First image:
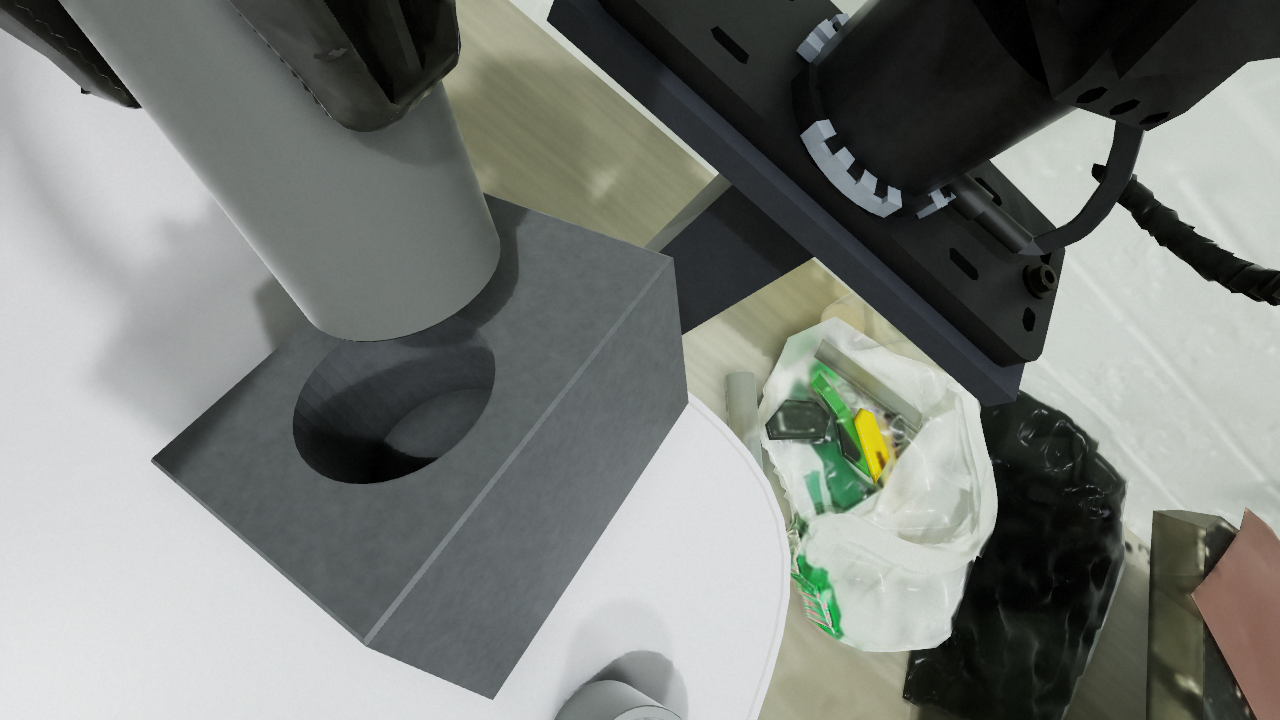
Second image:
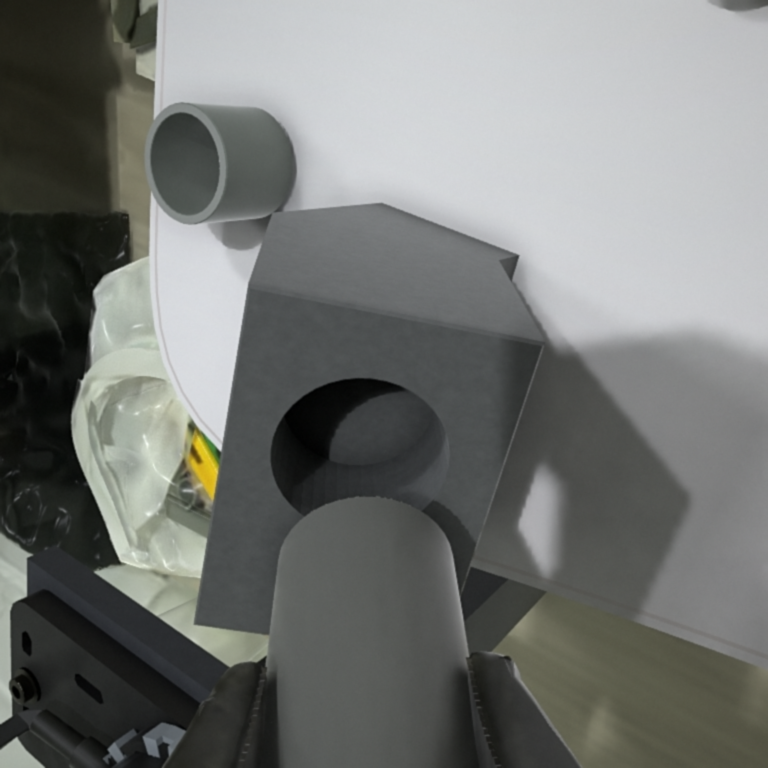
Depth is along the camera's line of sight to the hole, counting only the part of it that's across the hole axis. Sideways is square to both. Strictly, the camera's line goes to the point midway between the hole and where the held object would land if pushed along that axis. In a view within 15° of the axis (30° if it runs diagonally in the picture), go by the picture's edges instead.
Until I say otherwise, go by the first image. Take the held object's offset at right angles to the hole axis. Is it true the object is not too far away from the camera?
No
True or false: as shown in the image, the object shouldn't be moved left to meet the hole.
False
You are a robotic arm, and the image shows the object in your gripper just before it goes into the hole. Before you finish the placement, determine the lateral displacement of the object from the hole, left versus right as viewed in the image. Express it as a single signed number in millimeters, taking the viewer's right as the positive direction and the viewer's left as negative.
+9.8 mm
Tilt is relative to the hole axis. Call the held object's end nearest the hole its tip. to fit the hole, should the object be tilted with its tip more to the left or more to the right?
right
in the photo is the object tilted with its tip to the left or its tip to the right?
left
